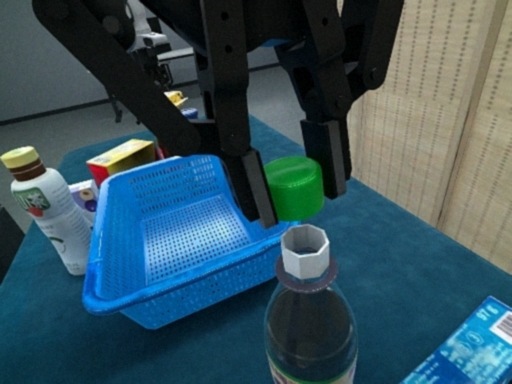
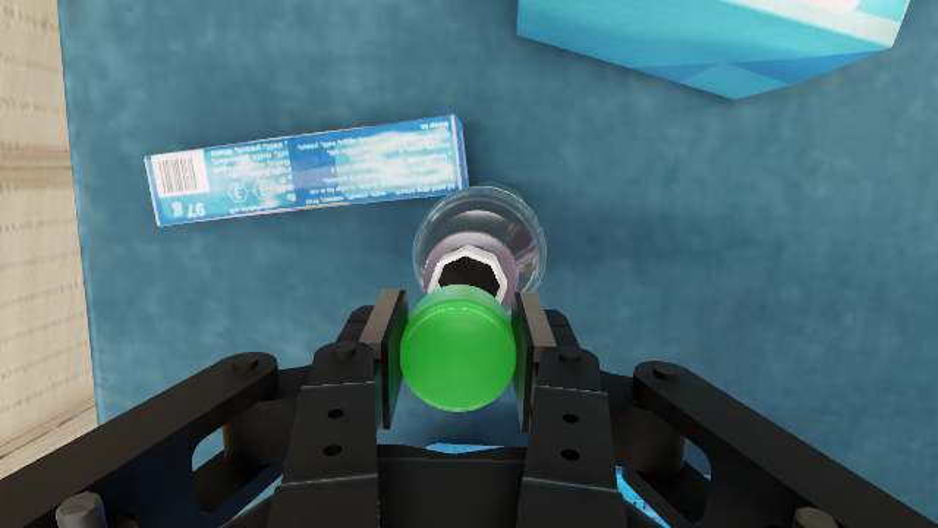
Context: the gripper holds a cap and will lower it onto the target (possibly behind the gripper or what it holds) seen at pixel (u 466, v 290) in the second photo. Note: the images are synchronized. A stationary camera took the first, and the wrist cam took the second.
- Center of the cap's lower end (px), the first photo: (293, 202)
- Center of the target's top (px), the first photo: (304, 239)
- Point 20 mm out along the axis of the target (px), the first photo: (302, 208)
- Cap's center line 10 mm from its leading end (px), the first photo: (290, 185)
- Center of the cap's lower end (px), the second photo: (459, 335)
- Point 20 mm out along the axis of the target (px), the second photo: (461, 304)
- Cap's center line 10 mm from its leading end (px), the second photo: (458, 347)
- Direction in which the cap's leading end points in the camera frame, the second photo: [0.01, -0.18, 0.98]
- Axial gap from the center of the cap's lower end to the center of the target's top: 17.5 mm
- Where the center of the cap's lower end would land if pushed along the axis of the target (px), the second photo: (464, 320)
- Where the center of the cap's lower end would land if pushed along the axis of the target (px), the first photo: (295, 228)

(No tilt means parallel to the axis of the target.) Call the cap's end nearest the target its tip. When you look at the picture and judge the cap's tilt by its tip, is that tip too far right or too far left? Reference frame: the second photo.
The tip is too far left.

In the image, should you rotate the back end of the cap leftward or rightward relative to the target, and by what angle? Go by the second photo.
Leftward, 4°

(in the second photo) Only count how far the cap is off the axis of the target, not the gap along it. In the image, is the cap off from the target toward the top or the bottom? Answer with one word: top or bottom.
bottom

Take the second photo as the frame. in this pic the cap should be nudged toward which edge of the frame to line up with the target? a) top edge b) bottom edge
a

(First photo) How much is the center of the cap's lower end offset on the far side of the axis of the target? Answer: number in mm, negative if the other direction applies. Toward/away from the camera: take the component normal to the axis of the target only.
9.1
